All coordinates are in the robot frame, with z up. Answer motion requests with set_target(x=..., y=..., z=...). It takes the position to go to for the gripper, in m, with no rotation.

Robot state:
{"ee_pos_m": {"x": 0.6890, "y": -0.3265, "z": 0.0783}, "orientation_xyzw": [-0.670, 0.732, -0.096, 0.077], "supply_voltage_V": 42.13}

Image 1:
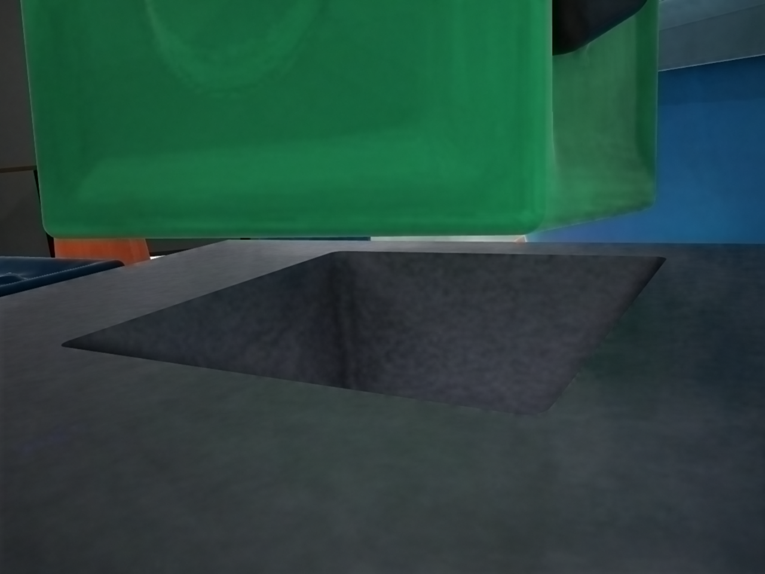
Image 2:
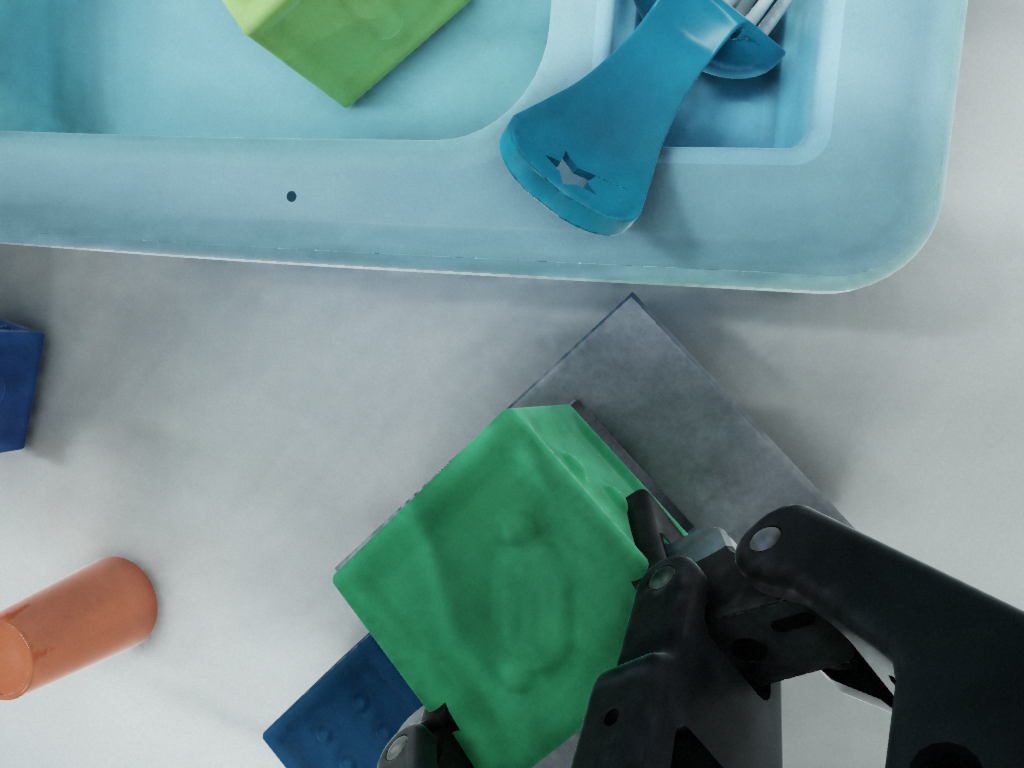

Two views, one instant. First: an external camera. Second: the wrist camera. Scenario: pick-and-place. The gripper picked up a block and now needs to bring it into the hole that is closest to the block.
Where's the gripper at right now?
{"x": 0.6890, "y": -0.3265, "z": 0.0783}
